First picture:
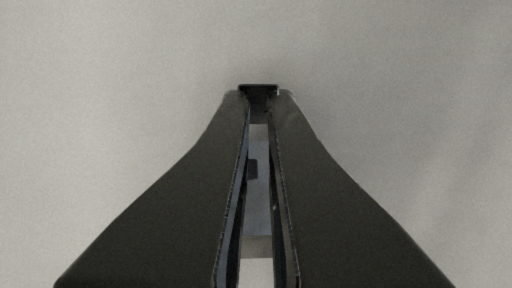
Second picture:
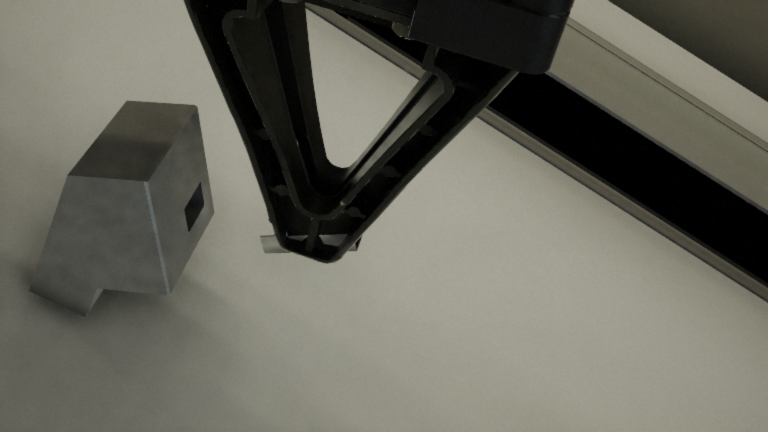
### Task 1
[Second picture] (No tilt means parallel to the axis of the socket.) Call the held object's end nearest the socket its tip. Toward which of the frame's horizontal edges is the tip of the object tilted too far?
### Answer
Toward the bottom edge

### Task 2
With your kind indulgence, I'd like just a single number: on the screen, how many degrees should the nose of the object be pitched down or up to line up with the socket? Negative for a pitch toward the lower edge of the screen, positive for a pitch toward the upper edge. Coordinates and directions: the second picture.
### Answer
+6°

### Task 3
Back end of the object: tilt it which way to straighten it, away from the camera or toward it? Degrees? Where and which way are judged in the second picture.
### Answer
Away from the camera, 6°

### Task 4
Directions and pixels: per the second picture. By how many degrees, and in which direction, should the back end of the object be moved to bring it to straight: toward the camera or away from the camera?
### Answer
6°, away from the camera

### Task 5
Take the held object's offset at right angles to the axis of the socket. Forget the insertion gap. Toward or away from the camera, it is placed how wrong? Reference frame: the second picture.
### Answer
Too much toward the camera

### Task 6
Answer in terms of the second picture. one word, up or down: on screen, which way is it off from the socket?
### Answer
down

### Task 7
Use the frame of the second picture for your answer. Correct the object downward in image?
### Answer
No

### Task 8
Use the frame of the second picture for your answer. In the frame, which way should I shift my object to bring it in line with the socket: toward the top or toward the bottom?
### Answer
top
